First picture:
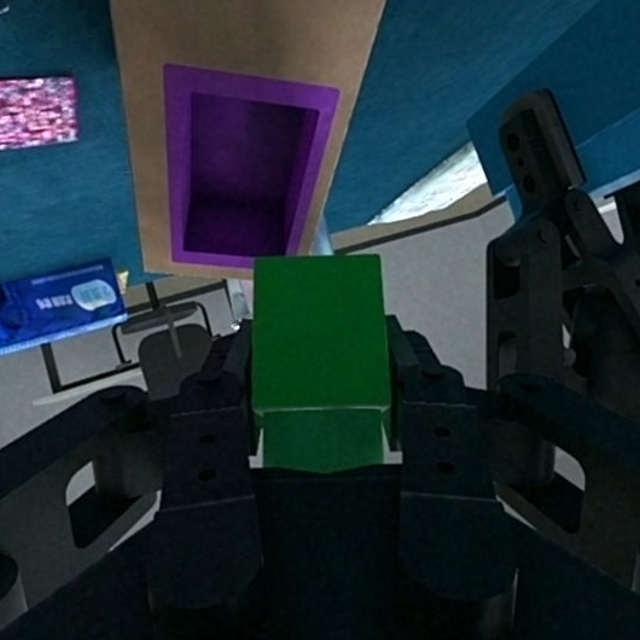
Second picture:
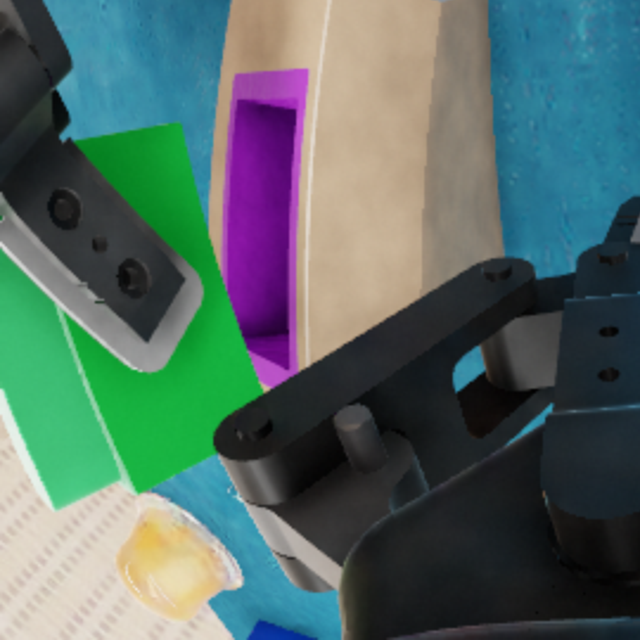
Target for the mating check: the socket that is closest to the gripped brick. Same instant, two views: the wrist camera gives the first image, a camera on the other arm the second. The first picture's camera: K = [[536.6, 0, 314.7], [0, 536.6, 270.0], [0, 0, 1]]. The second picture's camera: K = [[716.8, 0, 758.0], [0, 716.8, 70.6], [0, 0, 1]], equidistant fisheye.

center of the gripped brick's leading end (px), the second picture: (194, 278)
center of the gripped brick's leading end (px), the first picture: (317, 292)
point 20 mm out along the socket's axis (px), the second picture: (189, 224)
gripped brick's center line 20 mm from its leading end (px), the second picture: (115, 305)
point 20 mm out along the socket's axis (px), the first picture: (237, 242)
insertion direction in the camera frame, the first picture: [-0.03, -0.82, 0.58]
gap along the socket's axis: 29.0 mm
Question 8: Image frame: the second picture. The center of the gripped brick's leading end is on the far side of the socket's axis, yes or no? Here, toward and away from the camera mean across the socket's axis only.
no
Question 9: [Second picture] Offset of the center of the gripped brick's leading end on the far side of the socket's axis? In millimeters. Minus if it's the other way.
-23.0
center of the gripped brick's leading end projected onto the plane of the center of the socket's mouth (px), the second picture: (302, 277)
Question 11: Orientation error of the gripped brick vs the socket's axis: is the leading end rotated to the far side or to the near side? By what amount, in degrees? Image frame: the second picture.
1° to the far side
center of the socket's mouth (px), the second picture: (256, 228)
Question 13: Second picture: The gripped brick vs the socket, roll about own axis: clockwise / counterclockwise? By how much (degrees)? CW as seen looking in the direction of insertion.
12° counterclockwise
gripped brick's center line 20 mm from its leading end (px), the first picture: (319, 360)
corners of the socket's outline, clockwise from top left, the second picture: (236, 99), (298, 98), (290, 372), (228, 338)
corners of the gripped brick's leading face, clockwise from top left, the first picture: (252, 256), (381, 253), (362, 316), (273, 319)
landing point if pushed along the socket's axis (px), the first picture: (315, 217)
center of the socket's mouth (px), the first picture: (241, 190)
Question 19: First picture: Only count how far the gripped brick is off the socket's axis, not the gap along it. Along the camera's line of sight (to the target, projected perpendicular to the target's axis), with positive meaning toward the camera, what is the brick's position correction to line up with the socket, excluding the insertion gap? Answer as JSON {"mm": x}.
{"mm": 11.7}
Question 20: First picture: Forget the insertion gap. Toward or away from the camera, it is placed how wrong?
Too far away from the camera
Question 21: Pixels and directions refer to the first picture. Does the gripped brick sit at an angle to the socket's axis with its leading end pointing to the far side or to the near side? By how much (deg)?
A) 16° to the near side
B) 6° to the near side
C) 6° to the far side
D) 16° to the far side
A
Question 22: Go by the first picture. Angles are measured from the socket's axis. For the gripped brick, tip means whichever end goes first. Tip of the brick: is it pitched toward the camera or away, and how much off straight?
Toward, 16°
